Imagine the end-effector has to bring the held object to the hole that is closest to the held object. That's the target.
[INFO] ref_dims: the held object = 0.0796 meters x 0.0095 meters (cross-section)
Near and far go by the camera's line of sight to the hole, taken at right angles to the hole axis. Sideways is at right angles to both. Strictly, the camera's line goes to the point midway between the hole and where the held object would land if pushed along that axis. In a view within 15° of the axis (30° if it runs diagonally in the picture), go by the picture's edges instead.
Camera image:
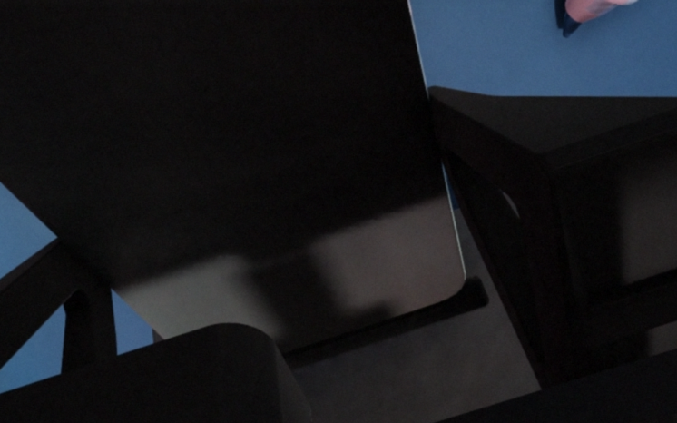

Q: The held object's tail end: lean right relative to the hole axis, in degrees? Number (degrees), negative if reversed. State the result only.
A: 0
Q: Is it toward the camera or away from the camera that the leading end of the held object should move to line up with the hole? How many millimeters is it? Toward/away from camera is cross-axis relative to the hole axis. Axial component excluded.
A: 0 mm
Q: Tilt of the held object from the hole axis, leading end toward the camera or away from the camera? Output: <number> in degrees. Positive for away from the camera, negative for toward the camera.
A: 1
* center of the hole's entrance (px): (354, 332)
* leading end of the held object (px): (331, 324)
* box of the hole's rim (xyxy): [225, 273, 491, 390]
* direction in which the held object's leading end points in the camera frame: [0.25, 0.49, 0.83]
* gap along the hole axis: 10 mm
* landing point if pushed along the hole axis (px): (340, 340)
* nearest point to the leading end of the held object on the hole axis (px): (345, 315)
